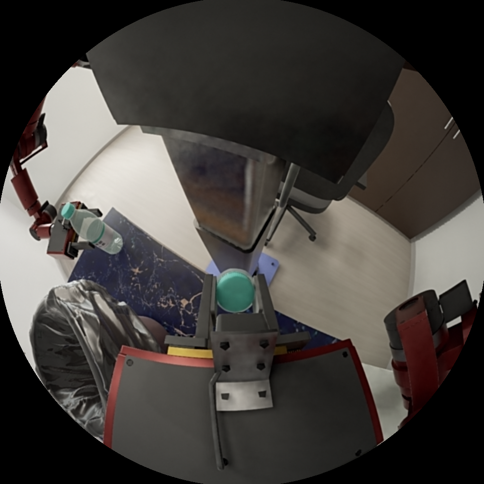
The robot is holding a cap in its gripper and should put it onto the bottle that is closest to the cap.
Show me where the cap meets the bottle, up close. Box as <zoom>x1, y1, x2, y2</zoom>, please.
<zoom>190, 250, 290, 350</zoom>
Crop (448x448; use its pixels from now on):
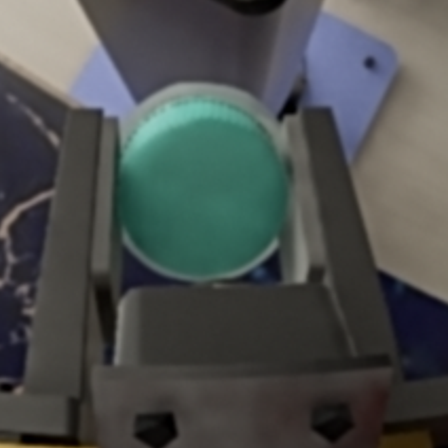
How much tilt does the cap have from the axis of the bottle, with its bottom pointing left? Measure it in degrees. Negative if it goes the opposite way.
5
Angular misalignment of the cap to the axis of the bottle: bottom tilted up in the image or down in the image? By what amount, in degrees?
up, 22°
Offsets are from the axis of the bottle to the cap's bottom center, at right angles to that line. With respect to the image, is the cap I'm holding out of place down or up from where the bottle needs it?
down
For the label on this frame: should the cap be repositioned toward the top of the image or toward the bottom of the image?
Top
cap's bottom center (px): (199,177)
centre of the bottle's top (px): (193,158)
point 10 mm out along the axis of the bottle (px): (191,153)
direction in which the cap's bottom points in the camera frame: [-0.09, 0.01, 1.00]
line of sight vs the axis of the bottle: 8°
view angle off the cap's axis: 16°
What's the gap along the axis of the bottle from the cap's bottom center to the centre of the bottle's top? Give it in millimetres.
Can't tell exactly when looking along the axis: probably 22 to 42 mm. A side view would help.
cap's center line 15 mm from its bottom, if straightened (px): (197,168)
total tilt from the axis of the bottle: 22°
